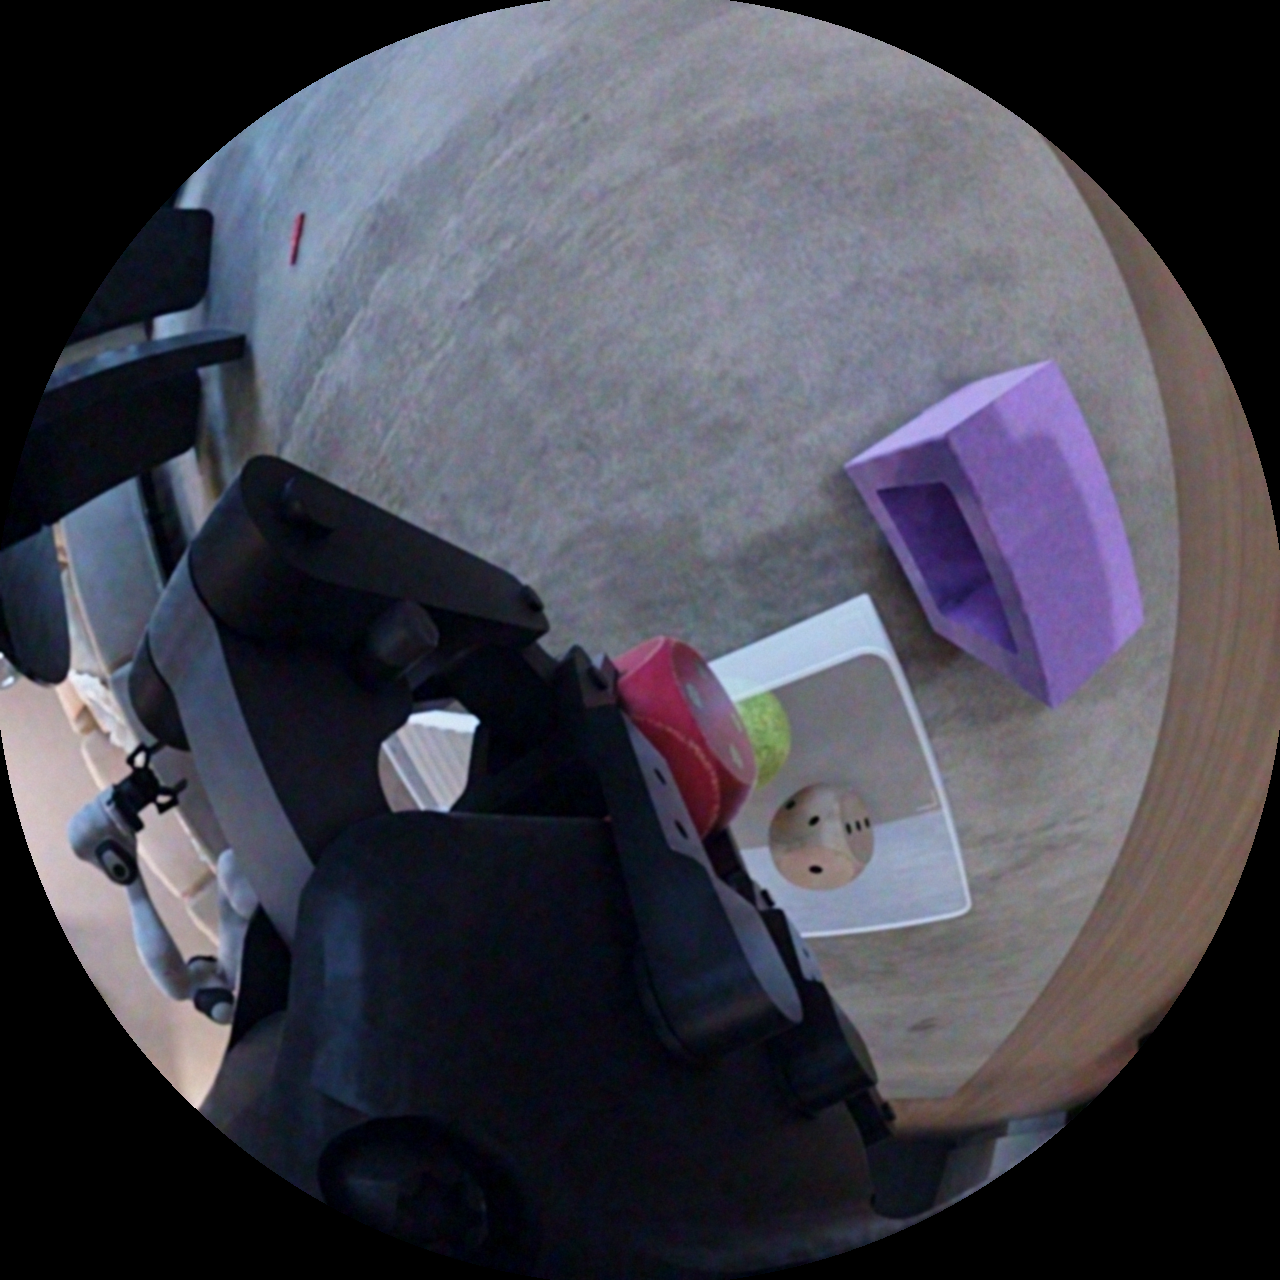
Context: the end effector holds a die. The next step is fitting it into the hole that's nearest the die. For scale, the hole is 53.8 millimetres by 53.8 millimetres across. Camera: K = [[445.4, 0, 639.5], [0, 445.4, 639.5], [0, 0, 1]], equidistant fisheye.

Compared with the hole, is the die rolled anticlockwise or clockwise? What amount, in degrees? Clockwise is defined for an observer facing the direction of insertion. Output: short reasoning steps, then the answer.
Across its leading end, its midline runs from (669, 639) to (760, 772)
Matched to the hole, that would run from (669, 639) to (760, 771)
So it's rolled about 1° anticlockwise
Final answer: Anticlockwise, 1°

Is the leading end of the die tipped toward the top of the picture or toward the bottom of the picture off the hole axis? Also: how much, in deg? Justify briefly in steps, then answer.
Leading end at (718, 710)
20 mm back along its center line: (660, 741)
If it were straight, that would be at (660, 743)
The difference has a component of 1.9 px toward the top of the picture
At about 3.38 px/mm, that's 1.9 / 3.38 = 0.6 mm
Its rear end leans asin(0.6 / 20) = 2° that way, so its leading end points toward the bottom of the picture
Final answer: Down, 2°

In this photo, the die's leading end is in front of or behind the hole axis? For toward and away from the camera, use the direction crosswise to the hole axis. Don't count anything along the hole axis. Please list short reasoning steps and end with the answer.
Leading end at (718, 710), hole at (944, 562)
Gap along the axis ≈ 82.7 mm
Pushed straight in, it lands at (960, 549)
Its miss has a component of 20.2 px toward the viewer
Scale that way ≈ 1.21 px/mm
Offset = 20.2 / 1.21 = 16.7 mm
Final answer: In front

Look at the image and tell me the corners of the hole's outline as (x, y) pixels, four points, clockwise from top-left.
(873, 489), (946, 481), (1020, 657), (939, 613)

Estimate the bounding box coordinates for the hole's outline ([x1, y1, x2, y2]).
[873, 481, 1020, 657]

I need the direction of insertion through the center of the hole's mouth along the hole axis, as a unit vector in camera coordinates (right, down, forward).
[0.79, -0.54, -0.29]

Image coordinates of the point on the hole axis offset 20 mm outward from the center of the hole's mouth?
(896, 596)

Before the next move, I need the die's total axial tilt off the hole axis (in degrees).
2°
